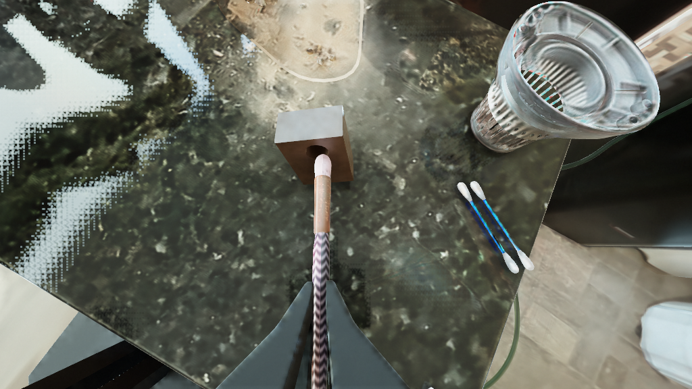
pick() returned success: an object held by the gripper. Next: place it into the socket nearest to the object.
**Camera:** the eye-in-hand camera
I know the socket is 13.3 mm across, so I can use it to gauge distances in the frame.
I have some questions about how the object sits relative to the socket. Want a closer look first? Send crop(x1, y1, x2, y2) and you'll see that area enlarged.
crop(280, 130, 380, 230)
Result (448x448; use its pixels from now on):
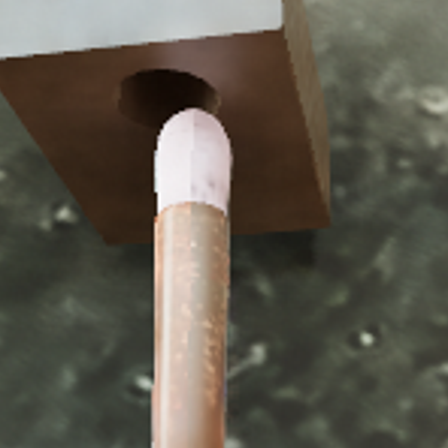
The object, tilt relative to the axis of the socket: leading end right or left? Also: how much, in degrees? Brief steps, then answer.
Leading end at [194, 113]
30 mm back along its center line: [190, 326]
If it were straight, that would be at [188, 328]
The difference has a component of 2.2 px right
At about 8.61 px/mm, that's 2.2 / 8.61 = 0.3 mm
Its back end leans asin(0.3 / 30) = 1° that way, so its leading end points left
Final answer: Left, 1 deg
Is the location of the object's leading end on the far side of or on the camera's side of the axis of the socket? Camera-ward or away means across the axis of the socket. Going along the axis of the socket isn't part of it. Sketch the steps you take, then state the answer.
Leading end at [194, 113], socket at [166, 100]
Gap along the axis ≈ 0.5 mm
Pushed straight in, it lands at [194, 110]
Its miss has a component of 8.2 px away from the camera
Scale that way ≈ 4.44 px/mm
Offset = 8.2 / 4.44 = 1.8 mm
Final answer: Far side
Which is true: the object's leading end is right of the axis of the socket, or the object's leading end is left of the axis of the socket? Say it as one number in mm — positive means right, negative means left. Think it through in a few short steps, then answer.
Leading end at [194, 113], socket at [166, 100]
Gap along the axis ≈ 0.5 mm
Pushed straight in, it lands at [194, 110]
Its miss has a component of 28.5 px right
Scale that way ≈ 7.87 px/mm
Offset = 28.5 / 7.87 = 3.6 mm
Final answer: 3.6
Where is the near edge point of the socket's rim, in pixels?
[166, 68]
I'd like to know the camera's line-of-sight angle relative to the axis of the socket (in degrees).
55 deg
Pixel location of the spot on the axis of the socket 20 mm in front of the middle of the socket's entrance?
[160, 240]
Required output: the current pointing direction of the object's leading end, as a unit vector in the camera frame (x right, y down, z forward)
[-0.03, -0.90, 0.43]
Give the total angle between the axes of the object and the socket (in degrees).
1 deg
